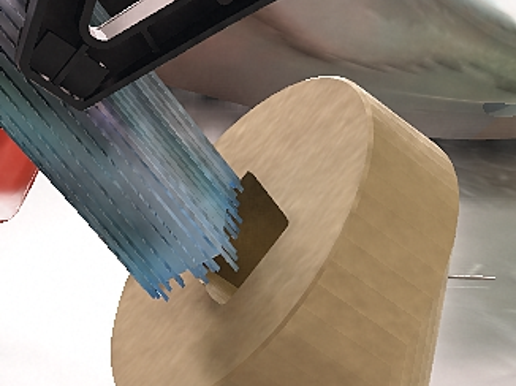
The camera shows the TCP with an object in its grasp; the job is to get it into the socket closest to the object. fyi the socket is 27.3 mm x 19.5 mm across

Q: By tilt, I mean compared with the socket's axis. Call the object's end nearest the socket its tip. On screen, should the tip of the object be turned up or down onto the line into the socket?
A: up

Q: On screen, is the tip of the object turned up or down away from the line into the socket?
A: down

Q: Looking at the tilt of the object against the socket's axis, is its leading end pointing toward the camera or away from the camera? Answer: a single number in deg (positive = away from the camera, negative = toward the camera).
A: 2

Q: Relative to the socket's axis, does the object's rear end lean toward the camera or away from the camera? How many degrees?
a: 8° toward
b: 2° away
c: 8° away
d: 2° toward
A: d

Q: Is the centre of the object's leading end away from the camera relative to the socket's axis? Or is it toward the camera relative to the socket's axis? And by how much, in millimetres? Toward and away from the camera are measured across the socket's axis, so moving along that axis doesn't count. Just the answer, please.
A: Away, 0.6 mm

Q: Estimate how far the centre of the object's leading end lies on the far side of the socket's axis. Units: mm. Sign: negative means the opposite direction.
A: 0.6

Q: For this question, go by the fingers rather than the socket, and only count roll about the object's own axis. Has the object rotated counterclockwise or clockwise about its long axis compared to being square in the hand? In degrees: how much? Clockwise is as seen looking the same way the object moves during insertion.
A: Clockwise, 22°

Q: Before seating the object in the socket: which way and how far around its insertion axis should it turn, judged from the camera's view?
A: counterclockwise 23°

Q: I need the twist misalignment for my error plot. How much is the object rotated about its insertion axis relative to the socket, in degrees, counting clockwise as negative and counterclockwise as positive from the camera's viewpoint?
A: -23°

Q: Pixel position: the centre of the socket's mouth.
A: (235, 238)

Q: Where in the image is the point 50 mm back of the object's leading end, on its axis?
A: (27, 37)

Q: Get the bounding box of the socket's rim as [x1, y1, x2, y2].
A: [181, 168, 291, 311]

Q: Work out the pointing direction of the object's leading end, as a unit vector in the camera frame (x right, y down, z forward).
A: [0.51, 0.69, 0.51]

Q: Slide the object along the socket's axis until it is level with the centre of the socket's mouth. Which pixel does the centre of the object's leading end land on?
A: (218, 259)

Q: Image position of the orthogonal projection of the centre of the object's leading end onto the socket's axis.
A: (220, 228)
